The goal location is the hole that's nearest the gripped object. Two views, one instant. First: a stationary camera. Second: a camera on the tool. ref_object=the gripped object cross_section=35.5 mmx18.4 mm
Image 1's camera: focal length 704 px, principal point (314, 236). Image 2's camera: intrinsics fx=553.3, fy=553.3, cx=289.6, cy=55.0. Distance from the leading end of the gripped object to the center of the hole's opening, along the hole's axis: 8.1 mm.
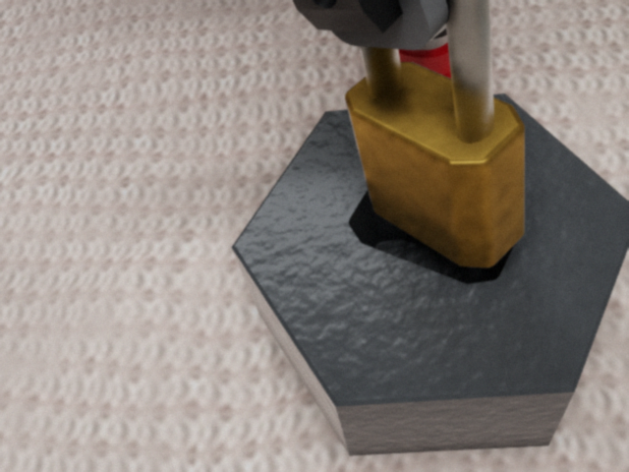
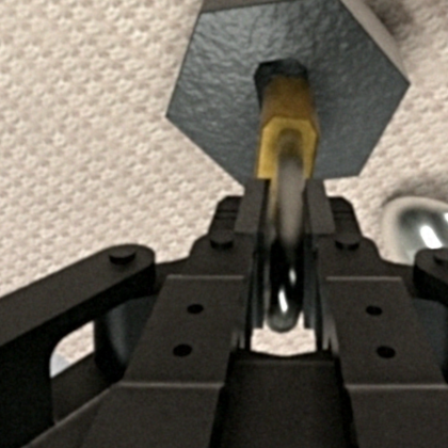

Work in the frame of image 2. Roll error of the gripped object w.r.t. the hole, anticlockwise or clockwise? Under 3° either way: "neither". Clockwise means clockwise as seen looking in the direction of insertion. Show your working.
Across its leading end, its midline runs from (260, 117) to (310, 123)
Matched to the hole, that would run from (261, 124) to (310, 117)
So it's rolled about 17° clockwise
Final answer: Clockwise
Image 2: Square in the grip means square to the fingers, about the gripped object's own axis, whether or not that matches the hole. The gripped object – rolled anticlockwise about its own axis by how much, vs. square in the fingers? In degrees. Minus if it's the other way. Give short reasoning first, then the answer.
Across its leading end, its midline runs from (260, 117) to (310, 123)
Square in the fingers, that would run from (260, 120) to (310, 121)
So it's rolled about 7° clockwise
Final answer: -7
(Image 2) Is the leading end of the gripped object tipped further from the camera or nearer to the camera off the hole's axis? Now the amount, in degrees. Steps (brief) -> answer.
If it were straight, the gripped object would be seen about 35° from end-on
It's seen about 27° from end-on
Its back end leans 35 - 27 = 8° nearer to the camera, so its leading end points further from the camera
Final answer: Further, 8°
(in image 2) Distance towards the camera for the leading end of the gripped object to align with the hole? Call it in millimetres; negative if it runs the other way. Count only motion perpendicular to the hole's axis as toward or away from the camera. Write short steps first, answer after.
Image 2: leading end at (285, 120), hole at (285, 101)
Image 1: leading end at (443, 214), hole at (430, 228)
Let g be the gap along the axis, d the offset away from image 2's camera, and s the offset to the right in image 2
s ≈ 0.2 mm
In image 2 it looks 7.0 mm out along the axis: 0.55 g + 0.84 d = 7.0
In image 1 it looks 3.3 mm out along the axis: 0.56 g - 0.46 d + 0.69 s = 3.3
Solving: g = 8.1 mm, d = 3.0 mm
Final answer: 3.0
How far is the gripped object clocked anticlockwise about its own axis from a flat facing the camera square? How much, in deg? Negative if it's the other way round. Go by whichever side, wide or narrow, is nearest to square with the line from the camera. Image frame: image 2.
-7
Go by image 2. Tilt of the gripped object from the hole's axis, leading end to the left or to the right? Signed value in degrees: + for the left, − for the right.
1
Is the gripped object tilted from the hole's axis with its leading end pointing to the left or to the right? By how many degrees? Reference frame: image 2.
Left, 1°
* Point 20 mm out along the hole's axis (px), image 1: (431, 175)
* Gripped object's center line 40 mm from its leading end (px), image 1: (424, 71)
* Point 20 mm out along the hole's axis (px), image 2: (284, 133)
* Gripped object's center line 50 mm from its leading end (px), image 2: (285, 201)
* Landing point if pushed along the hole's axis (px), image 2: (285, 108)
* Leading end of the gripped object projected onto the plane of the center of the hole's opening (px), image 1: (442, 234)
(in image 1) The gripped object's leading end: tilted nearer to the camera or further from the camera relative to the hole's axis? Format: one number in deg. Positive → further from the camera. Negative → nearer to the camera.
-5
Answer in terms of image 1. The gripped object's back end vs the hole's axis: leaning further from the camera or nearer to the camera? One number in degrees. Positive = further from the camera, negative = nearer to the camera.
5
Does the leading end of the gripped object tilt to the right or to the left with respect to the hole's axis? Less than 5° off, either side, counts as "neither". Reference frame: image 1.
Right
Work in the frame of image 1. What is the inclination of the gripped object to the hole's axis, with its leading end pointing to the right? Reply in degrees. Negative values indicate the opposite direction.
6
